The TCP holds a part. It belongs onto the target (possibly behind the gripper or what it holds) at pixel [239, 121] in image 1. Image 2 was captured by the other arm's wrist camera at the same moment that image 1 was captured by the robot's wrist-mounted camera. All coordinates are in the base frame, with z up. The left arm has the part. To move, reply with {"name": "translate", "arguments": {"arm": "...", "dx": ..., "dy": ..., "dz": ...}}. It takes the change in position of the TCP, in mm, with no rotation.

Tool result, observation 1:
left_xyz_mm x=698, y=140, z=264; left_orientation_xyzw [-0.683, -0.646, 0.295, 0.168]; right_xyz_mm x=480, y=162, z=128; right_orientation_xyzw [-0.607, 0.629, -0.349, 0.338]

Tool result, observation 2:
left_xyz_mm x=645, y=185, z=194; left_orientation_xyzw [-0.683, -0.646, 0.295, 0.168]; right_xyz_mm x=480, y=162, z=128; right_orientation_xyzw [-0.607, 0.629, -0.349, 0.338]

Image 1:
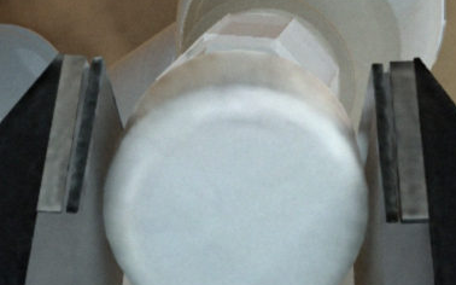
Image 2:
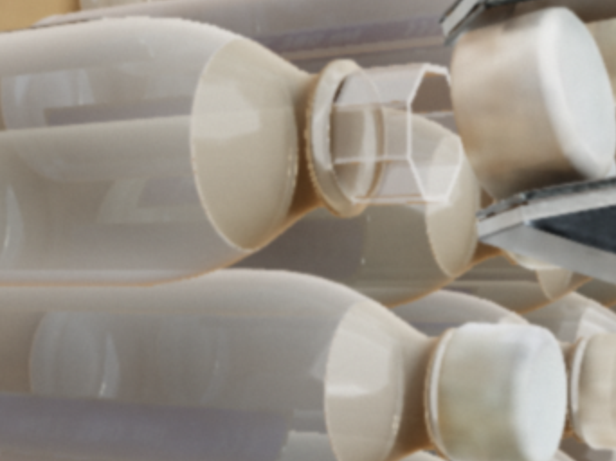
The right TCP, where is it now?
x=480, y=162, z=128

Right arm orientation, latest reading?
[-0.607, 0.629, -0.349, 0.338]
